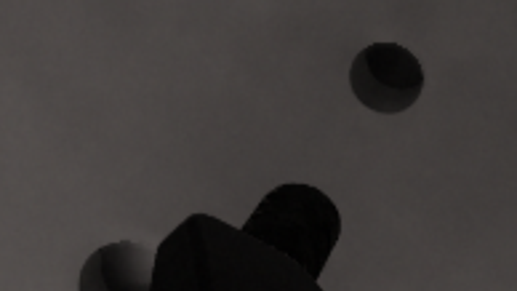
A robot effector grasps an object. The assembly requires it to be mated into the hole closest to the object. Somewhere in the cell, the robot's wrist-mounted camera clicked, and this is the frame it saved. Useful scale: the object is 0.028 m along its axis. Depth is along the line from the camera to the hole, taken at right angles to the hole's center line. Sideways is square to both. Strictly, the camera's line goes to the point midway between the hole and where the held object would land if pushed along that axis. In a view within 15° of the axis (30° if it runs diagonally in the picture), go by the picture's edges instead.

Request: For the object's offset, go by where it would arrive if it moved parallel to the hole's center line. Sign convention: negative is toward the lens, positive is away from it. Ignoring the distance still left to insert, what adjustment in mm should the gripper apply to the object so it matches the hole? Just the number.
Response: -4.4
